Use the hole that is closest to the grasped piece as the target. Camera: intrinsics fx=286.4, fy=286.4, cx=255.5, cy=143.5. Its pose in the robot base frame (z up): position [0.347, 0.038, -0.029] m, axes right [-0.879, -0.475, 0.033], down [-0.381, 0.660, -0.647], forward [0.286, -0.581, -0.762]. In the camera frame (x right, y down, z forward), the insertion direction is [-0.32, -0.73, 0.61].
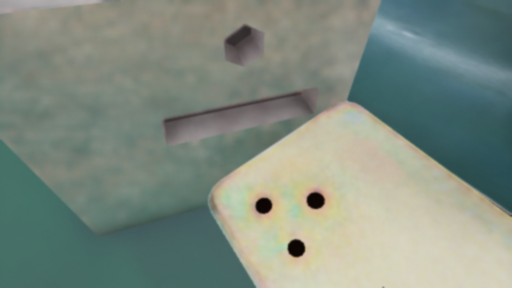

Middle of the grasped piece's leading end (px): (278, 147)
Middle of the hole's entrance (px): (245, 115)
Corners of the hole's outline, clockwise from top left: (158, 119), (320, 86), (314, 113), (167, 146)
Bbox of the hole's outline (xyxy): [158, 86, 320, 146]
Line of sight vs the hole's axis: 47°
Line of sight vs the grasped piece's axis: 60°

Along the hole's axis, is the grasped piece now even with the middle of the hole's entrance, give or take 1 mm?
No
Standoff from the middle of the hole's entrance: 21 mm
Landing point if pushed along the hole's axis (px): (254, 98)

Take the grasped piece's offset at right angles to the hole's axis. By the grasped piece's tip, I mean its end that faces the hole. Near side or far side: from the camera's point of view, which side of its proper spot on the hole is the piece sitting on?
Near side

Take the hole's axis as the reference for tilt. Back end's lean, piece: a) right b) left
a

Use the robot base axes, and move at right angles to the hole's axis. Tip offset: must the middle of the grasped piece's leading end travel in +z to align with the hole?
No

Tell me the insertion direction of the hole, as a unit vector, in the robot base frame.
[0.73, -0.68, 0.00]

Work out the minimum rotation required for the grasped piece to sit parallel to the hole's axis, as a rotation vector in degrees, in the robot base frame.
[-1, -1, -15]

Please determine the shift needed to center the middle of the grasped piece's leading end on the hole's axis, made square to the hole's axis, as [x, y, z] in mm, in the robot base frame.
[2.2, 2.3, -7.0]

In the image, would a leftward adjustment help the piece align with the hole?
Yes

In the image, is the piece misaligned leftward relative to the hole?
No

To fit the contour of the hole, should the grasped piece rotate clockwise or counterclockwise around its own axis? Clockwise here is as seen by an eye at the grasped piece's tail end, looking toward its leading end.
Clockwise
